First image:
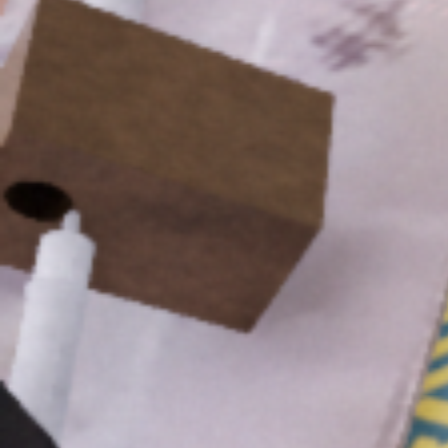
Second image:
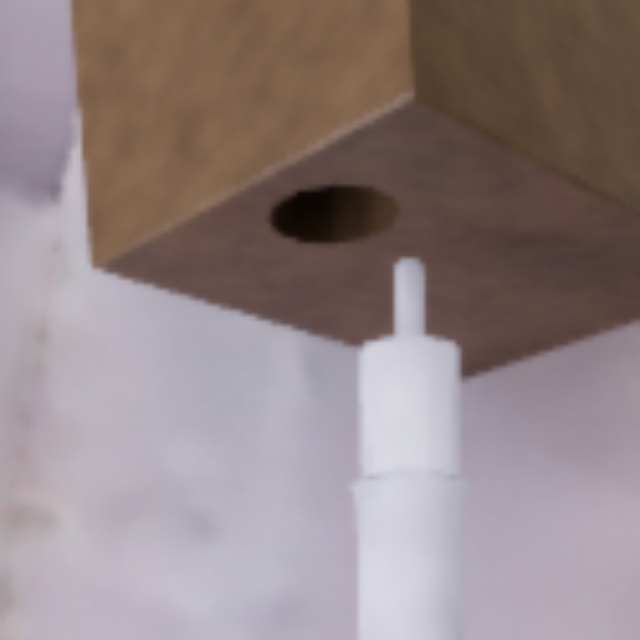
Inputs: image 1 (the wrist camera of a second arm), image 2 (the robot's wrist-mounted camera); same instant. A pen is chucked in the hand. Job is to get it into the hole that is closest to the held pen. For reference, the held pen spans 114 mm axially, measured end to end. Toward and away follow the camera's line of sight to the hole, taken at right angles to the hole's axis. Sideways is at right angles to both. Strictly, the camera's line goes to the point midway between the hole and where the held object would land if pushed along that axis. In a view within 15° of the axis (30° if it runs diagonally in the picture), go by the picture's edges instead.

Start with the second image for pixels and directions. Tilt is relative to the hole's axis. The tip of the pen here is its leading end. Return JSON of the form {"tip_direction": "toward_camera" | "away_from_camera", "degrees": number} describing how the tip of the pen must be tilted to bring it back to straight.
{"tip_direction": "away_from_camera", "degrees": 5}
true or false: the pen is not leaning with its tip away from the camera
true
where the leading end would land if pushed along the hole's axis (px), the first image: (76, 199)
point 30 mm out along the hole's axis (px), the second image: (357, 536)
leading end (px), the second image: (408, 258)
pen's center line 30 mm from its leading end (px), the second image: (410, 577)
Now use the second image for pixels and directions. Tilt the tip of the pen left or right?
Left
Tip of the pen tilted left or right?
Right
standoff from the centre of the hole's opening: 3.7 mm
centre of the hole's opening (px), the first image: (39, 201)
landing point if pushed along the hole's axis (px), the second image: (406, 218)
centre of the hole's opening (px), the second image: (334, 216)
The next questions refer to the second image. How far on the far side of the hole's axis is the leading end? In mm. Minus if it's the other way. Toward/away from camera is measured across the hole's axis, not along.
+1.8
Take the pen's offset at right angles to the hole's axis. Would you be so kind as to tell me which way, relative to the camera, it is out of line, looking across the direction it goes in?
Away from the camera
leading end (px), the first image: (73, 212)
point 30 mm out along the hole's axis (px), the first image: (17, 308)
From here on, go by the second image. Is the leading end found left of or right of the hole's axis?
right
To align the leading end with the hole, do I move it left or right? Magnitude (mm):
left, 6.8 mm
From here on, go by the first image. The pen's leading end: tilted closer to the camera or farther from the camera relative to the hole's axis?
closer
